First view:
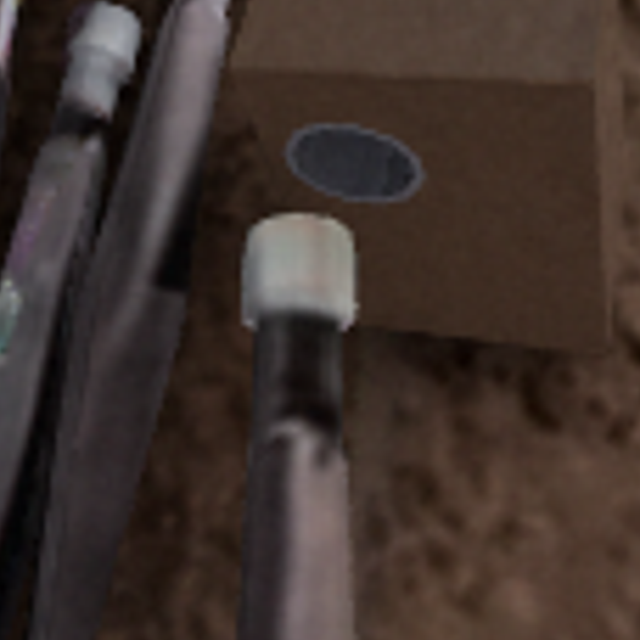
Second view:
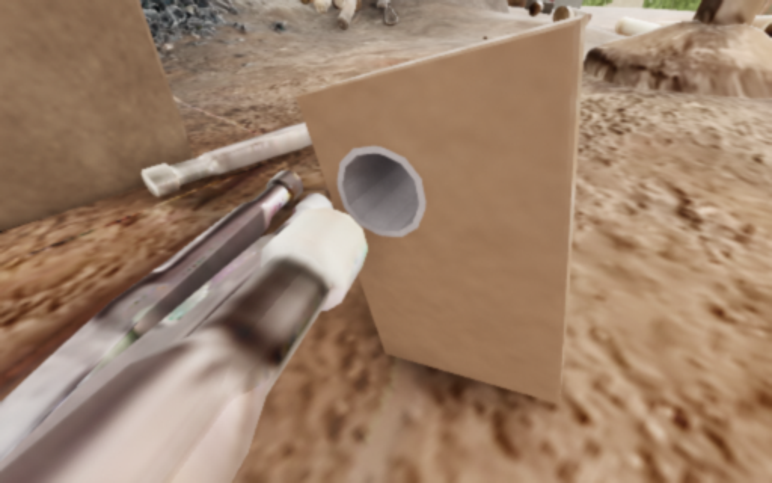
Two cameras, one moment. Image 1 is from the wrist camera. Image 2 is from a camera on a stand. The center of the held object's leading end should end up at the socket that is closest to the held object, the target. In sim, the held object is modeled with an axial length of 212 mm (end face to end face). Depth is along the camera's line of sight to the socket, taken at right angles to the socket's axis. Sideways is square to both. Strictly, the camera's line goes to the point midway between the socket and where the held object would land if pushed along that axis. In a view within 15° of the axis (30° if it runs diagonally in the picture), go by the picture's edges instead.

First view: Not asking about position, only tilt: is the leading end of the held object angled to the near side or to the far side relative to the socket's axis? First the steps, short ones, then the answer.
If it were straight, the held object would be seen about 62° from end-on
It's seen about 56° from end-on
Its back end leans 62 - 56 = 6° to the near side, so its leading end points to the far side
Answer: Far side

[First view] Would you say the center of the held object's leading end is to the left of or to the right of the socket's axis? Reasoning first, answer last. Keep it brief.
Leading end at (299, 237), socket at (352, 165)
Gap along the axis ≈ 12.4 mm
Pushed straight in, it lands at (314, 181)
Its miss has a component of 32.8 px left
Scale that way ≈ 5.35 px/mm
Offset = 32.8 / 5.35 = 6.1 mm
Answer: Left

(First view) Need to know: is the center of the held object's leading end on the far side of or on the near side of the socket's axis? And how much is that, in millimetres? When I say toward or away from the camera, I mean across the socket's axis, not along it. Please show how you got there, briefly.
The first view: leading end at (299, 237), socket at (352, 165)
The second view: leading end at (332, 239), socket at (378, 194)
Let g be the gap along the axis, d the offset away from the first view's camera, and s the offset to the right in the first view
s ≈ -6.1 mm
In the first view it looks 15.3 mm out along the axis: 0.85 g + 0.53 d + 0.01 s = 15.3
In the second view it looks 0.8 mm across the axis (down is positive): 0.61 d + 0.79 s = 0.8
Solving: g = 12.3 mm, d = 9.2 mm
Answer: Far side, 9.2 mm

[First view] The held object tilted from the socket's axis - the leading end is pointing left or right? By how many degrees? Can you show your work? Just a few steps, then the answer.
Leading end at (299, 237)
50 mm back along its center line: (295, 505)
If it were straight, that would be at (226, 505)
The difference has a component of 66.8 px right
At about 6.38 px/mm, that's 66.8 / 6.38 = 10.5 mm
Its back end leans asin(10.5 / 50) = 12° that way, so its leading end points left
Answer: Left, 12 deg
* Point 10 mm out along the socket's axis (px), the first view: (341, 211)
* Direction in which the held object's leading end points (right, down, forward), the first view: [0.04, -0.76, 0.65]
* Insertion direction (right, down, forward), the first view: [0.26, -0.79, 0.55]
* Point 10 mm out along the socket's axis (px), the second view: (358, 212)
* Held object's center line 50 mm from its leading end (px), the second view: (170, 436)
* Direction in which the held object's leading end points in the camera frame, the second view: [0.26, -0.49, 0.83]
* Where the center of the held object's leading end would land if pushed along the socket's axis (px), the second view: (358, 216)

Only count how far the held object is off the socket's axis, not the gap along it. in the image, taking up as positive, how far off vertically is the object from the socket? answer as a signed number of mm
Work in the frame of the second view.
-0.7 mm

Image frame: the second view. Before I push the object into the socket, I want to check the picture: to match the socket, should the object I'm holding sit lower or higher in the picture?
higher
